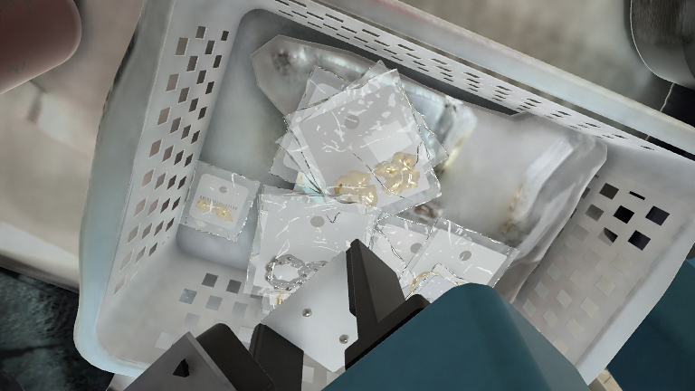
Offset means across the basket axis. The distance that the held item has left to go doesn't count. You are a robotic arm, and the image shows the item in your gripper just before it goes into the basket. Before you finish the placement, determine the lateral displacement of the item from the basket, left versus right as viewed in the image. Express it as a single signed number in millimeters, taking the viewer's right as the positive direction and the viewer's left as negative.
-29 mm
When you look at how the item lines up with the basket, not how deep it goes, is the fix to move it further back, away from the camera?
No
